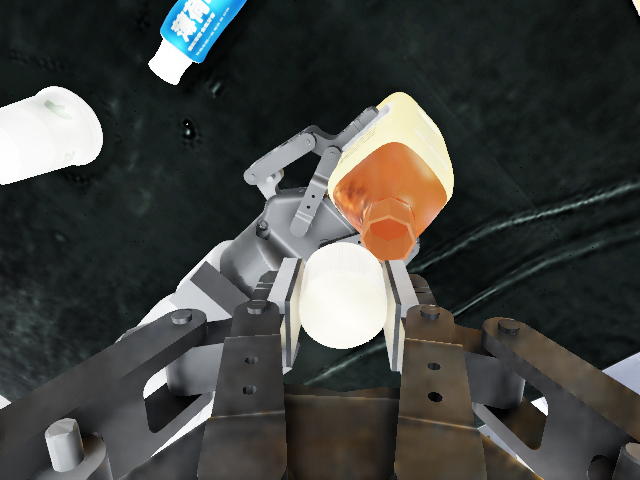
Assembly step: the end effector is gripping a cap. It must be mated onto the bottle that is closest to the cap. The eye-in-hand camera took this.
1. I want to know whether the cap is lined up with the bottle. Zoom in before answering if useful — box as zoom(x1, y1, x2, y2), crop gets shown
zoom(260, 150, 460, 350)
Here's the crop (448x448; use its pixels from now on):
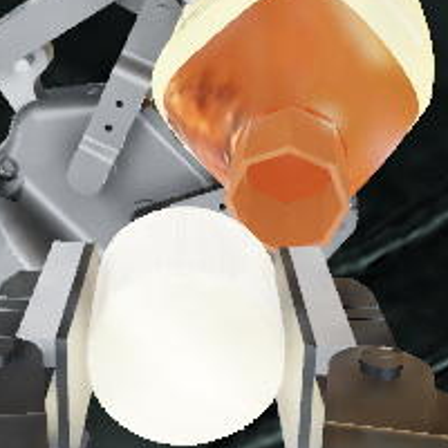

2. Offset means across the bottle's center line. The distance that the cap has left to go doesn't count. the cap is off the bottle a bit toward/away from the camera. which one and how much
away, 3.4 mm

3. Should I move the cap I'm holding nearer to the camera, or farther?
I should move it nearer.

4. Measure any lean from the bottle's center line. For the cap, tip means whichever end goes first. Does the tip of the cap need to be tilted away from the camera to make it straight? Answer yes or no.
no

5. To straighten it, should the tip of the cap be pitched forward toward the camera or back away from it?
The tip should be pitched forward toward the camera.

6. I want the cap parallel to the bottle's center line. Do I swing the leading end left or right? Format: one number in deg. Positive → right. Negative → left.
6

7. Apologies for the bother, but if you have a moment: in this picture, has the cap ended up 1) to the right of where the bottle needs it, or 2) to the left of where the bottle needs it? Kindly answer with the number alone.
2
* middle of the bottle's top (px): [286, 203]
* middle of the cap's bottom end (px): [187, 288]
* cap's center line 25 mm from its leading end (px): [186, 363]
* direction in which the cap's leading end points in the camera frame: [0.06, -0.36, 0.93]

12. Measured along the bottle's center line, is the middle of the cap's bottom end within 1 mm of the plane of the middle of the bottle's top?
no
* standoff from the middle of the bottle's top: 31.1 mm
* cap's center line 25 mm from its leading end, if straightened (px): [167, 377]
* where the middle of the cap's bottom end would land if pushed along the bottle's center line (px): [206, 207]
